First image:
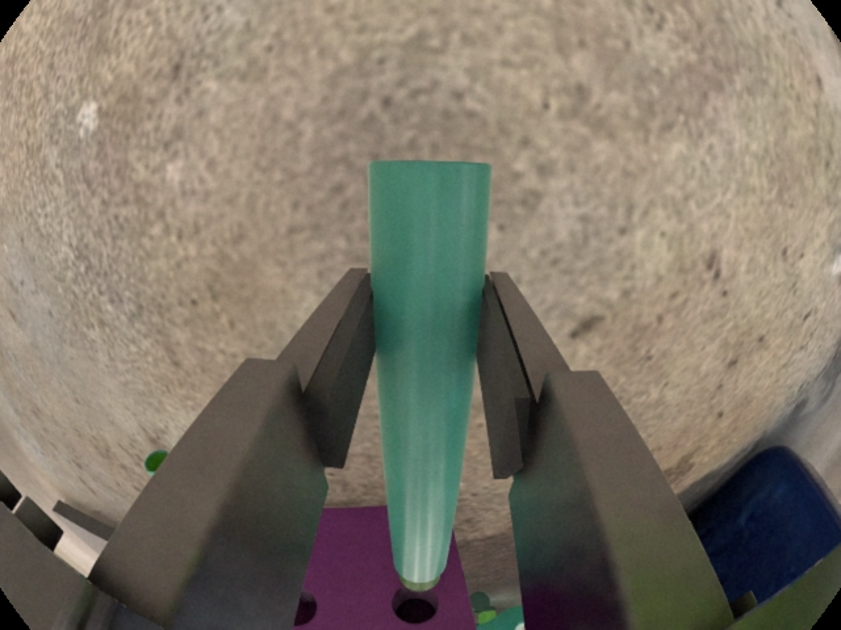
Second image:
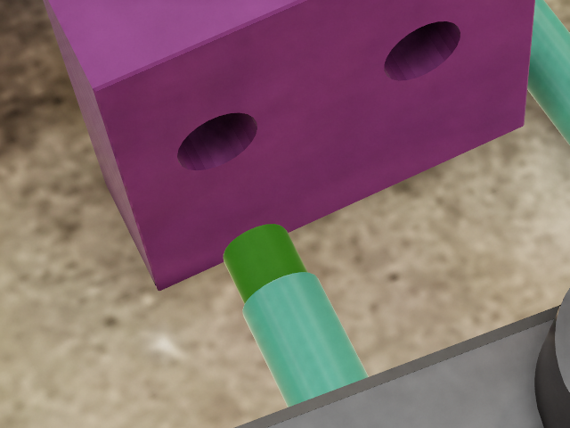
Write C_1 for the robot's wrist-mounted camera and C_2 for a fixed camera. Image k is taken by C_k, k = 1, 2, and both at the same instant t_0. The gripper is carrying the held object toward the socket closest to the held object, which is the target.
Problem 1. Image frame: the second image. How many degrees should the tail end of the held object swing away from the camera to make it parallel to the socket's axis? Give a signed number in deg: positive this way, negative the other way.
-1.9
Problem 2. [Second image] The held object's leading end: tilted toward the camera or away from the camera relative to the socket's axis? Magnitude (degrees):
toward, 1.9°
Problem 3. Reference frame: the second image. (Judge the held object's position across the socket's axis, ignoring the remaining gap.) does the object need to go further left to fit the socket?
no
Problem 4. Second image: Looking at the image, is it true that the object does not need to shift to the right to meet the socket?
No
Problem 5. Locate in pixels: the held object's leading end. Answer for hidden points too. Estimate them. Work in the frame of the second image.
[254, 243]
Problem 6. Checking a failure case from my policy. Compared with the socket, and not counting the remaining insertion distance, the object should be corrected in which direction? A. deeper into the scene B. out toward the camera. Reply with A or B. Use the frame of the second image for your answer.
B
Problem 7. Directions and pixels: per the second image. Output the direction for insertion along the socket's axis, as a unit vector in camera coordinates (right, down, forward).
[-0.43, -0.78, 0.47]
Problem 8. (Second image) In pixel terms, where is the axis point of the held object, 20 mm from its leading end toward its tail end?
[282, 301]
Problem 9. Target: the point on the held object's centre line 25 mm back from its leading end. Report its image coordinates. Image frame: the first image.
[420, 554]
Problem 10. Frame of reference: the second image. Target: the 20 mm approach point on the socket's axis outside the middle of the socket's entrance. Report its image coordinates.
[246, 195]
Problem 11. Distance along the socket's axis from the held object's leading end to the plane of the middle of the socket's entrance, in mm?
31 mm
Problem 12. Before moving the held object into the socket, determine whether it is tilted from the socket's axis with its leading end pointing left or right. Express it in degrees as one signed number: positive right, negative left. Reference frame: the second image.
1.3
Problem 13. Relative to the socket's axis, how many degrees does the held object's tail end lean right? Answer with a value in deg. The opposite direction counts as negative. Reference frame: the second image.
-1.3
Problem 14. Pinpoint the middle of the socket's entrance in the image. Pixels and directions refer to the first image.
[415, 603]
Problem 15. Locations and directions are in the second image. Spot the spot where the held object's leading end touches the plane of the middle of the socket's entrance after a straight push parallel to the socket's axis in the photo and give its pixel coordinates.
[209, 160]
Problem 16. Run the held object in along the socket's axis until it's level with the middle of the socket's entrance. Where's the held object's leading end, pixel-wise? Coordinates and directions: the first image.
[419, 590]
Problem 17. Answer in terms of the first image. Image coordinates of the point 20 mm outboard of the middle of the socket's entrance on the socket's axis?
[414, 594]
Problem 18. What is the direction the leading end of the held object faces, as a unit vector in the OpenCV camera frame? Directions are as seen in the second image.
[-0.41, -0.80, 0.44]
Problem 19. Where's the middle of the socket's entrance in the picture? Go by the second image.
[217, 142]
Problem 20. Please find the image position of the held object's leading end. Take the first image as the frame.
[419, 574]
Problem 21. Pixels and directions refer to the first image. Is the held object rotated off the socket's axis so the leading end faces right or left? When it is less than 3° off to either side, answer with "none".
none
